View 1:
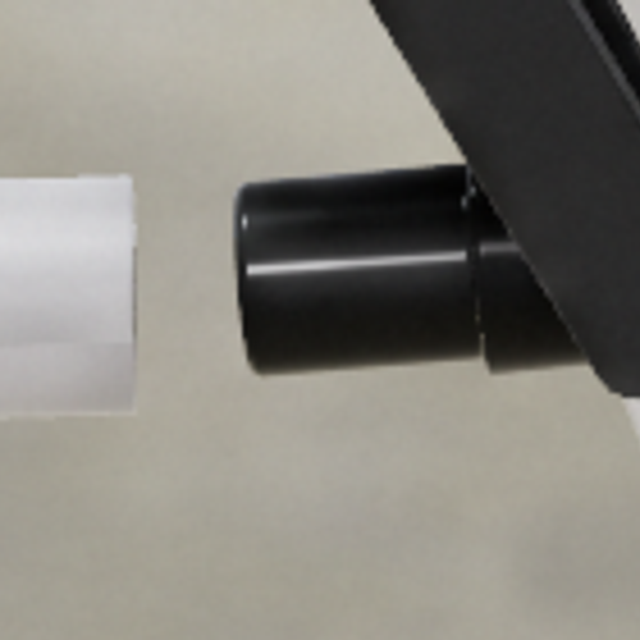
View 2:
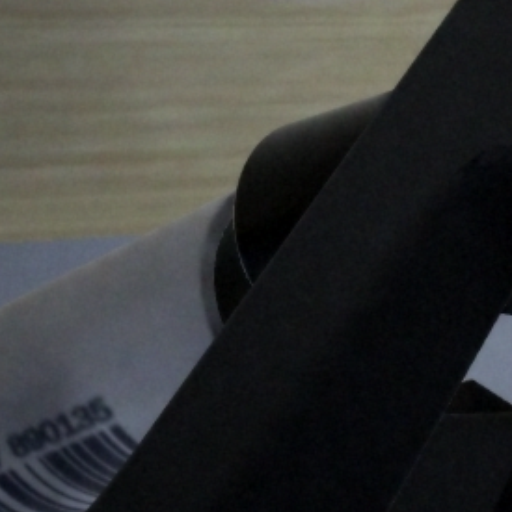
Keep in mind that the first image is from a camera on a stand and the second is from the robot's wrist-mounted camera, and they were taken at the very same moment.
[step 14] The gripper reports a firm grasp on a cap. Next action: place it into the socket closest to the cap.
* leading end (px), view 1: (243, 281)
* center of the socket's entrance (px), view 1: (134, 295)
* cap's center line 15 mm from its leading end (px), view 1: (495, 259)
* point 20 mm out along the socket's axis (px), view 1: (473, 287)
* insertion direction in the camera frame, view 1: [-1.00, 0.02, 0.06]
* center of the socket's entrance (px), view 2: (305, 296)
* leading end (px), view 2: (313, 232)
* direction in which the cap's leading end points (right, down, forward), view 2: [-0.73, 0.23, 0.64]
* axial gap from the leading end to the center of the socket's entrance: 6.5 mm
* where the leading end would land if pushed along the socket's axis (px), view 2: (241, 266)
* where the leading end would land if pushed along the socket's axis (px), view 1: (135, 283)

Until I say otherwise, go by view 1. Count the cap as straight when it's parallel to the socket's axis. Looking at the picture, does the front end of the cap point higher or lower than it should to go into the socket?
lower

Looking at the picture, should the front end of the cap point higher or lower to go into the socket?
higher

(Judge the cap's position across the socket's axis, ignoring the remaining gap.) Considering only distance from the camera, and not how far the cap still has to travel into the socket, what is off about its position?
It is too far from the camera

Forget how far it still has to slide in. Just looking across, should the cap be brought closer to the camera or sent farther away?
closer

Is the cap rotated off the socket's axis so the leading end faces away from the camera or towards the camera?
away

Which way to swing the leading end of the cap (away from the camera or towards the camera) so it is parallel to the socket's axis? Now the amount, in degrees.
towards, 5°

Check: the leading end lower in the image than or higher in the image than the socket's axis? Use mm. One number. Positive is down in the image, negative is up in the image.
-0.7

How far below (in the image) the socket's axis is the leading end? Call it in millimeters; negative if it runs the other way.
-0.7

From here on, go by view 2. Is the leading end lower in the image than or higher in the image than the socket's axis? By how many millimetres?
higher, 3.0 mm

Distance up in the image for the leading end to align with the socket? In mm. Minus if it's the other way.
-3.0
